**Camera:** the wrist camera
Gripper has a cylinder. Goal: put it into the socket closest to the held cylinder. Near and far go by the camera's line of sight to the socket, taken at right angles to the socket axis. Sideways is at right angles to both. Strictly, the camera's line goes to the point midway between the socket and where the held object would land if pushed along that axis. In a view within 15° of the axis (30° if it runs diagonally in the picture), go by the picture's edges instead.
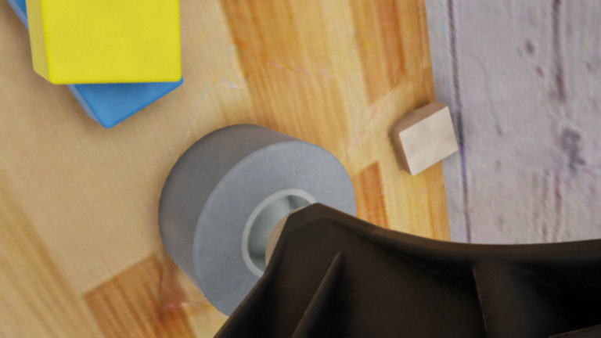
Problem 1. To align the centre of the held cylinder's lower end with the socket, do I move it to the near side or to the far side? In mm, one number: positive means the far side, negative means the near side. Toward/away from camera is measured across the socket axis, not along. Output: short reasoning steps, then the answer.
Leading end at [305, 249], socket at [284, 234]
Gap along the axis ≈ 21.0 mm
Pushed straight in, it lands at [273, 227]
Its miss has a component of 12.7 px to the near side
Scale that way ≈ 2.03 px/mm
Offset = 12.7 / 2.03 = 6.3 mm
So: 6.3

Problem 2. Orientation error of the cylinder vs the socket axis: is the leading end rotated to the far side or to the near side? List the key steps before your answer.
Leading end at [305, 249]
10 mm back along its center line: [320, 258]
If it were straight, that would be at [323, 260]
The difference has a component of 3.3 px to the near side
At about 2.18 px/mm, that's 3.3 / 2.18 = 1.5 mm
Its back end leans asin(1.5 / 10) = 9° that way, so its leading end points to the far side
So: Far side

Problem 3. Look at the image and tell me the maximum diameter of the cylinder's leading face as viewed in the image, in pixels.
90

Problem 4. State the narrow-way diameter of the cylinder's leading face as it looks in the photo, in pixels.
74

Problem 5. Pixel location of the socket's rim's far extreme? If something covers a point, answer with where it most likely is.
[309, 251]

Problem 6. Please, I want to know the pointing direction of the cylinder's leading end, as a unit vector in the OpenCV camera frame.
[-0.48, -0.15, 0.87]
